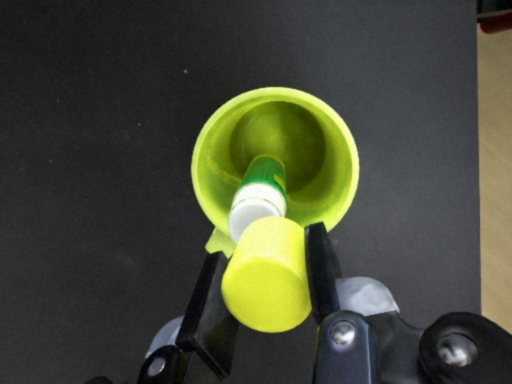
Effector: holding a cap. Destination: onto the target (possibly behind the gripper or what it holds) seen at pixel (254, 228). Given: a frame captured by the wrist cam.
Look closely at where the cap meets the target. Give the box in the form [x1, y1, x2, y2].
[190, 170, 340, 320]
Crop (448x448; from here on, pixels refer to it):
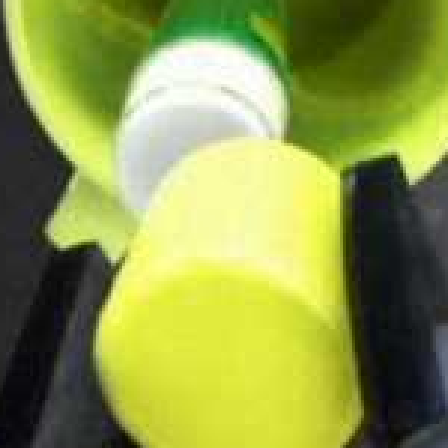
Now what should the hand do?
Swing the cap's tail end 4.5 degrees right, pivoting on its leading end. Move the cap 10.4 mm left and 2.2 mm toward the camera. Then push it straight on.
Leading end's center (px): (255, 239)
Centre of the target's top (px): (192, 174)
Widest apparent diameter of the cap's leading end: 222 px
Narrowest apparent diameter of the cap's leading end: 193 px
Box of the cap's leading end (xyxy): [148, 138, 367, 333]
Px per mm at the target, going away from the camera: 5.9
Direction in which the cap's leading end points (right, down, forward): [0.17, -0.31, 0.93]
